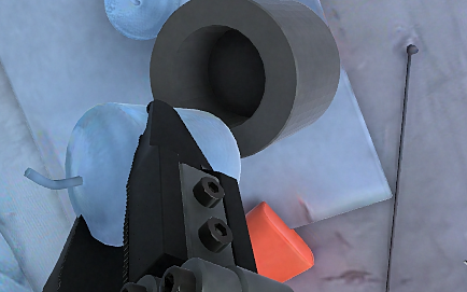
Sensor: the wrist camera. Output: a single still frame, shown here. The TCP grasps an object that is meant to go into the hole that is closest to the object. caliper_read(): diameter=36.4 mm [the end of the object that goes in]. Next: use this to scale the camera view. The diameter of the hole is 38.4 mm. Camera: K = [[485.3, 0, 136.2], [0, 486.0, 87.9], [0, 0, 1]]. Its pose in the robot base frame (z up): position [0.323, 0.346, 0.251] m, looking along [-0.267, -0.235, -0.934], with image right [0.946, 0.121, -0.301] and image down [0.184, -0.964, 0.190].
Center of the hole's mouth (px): (215, 77)
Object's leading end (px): (200, 161)
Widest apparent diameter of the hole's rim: 106 px
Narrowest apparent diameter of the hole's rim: 93 px
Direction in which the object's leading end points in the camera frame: [0.72, 0.02, 0.70]
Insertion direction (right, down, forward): [0.62, -0.11, 0.78]
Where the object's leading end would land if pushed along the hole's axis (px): (233, 146)
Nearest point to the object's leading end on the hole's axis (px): (180, 84)
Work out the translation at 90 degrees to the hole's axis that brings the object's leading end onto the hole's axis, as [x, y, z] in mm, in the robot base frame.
[-11.0, 22.9, -4.2]
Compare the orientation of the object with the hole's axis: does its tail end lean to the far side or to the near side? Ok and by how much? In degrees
Far side, 4.9°
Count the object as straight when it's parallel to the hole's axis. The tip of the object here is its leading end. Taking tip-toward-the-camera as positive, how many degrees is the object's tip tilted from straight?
4.9 degrees
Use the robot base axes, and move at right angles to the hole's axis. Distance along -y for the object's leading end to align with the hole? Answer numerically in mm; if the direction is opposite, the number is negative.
-22.9
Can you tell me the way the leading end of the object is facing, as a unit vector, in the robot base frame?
[0.50, -0.10, -0.86]
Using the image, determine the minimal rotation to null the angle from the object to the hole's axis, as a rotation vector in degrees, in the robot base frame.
[5, 9, 2]
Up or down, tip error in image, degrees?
Down 9.6°
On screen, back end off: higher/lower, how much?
Higher, 9.6°
